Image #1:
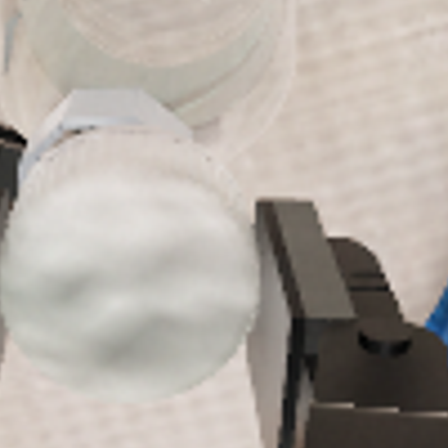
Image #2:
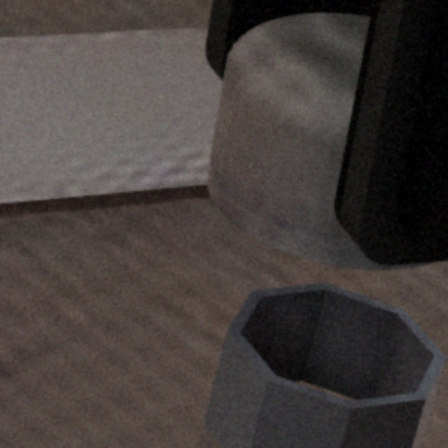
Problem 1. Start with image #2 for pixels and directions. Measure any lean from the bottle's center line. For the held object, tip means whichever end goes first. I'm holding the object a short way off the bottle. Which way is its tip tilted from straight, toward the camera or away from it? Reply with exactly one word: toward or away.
toward
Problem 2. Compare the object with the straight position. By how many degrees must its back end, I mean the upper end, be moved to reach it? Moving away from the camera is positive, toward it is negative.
-2°
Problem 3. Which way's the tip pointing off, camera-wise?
Toward the camera.
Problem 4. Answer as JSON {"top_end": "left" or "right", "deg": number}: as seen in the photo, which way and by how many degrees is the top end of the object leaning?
{"top_end": "left", "deg": 3}
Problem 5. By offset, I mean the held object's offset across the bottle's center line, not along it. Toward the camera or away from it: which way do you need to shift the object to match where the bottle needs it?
Toward
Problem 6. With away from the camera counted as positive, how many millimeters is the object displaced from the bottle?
3.4 mm
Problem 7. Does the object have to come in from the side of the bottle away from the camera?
Yes
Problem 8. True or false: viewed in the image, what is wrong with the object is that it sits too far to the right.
False
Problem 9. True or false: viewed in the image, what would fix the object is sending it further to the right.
True
